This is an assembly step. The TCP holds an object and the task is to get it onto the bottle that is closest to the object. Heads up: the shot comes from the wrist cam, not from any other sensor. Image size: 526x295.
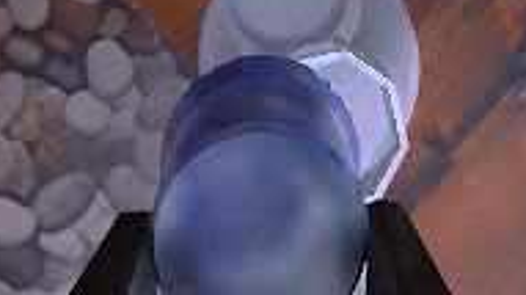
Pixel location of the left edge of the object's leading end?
[162, 171]
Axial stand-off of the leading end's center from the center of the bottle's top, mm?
5 mm
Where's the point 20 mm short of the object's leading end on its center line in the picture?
[259, 240]
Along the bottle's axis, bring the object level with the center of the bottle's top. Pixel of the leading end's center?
[261, 143]
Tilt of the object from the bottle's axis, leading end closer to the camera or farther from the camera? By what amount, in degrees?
closer, 9°
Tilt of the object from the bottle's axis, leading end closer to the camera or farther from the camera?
closer
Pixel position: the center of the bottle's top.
[332, 132]
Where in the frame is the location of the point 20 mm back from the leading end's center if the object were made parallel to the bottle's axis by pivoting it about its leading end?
[259, 215]
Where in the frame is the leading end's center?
[260, 154]
